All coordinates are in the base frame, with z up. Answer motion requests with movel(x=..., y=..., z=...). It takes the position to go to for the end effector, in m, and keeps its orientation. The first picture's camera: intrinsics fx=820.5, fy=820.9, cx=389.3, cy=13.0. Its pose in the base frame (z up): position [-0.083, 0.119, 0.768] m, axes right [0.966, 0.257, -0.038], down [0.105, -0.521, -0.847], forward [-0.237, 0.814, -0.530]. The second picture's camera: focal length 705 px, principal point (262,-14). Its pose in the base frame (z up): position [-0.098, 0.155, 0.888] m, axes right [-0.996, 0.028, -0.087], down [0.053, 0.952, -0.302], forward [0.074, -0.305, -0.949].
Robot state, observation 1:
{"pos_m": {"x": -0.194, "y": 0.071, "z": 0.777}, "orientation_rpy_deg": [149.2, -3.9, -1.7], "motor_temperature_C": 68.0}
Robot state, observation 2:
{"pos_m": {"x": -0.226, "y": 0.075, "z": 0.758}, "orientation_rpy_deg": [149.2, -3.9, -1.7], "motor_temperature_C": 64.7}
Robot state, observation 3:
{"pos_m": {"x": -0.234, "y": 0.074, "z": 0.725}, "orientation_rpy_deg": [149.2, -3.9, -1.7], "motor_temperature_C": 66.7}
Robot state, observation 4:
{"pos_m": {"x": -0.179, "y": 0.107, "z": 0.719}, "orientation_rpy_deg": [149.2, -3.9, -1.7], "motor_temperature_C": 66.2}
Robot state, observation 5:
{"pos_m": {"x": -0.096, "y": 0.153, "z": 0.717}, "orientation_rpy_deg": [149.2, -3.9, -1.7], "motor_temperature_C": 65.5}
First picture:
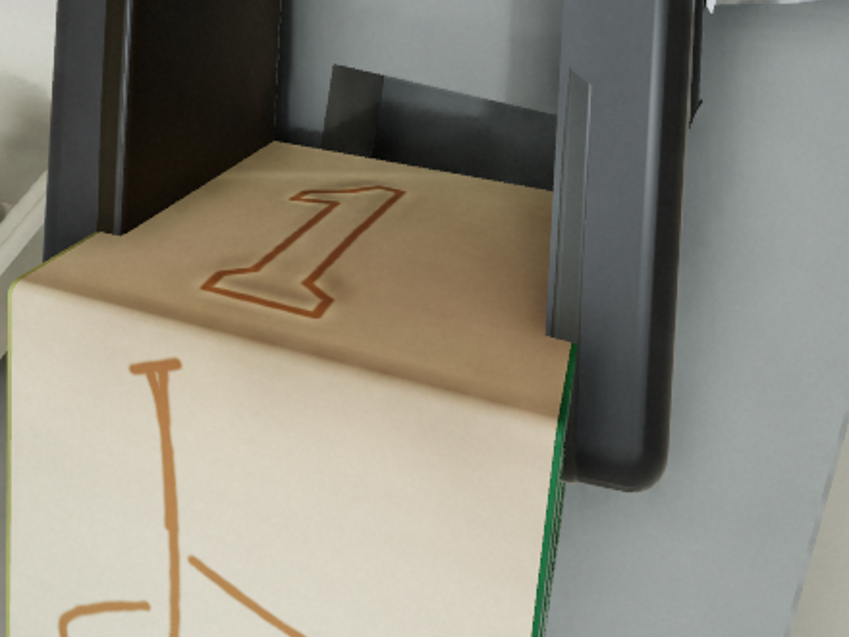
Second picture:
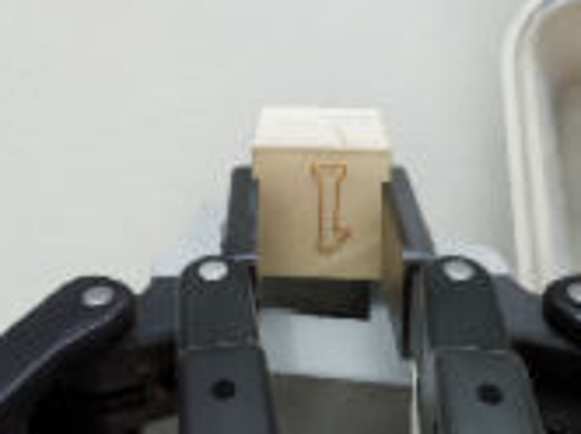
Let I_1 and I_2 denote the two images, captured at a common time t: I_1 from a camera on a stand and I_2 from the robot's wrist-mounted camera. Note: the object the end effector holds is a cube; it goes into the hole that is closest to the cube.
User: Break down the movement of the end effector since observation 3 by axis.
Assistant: {"x": 0.138, "y": 0.079, "z": -0.008}
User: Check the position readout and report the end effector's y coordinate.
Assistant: 0.153 m
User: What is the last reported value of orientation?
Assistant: [149.2, -3.9, -1.7]
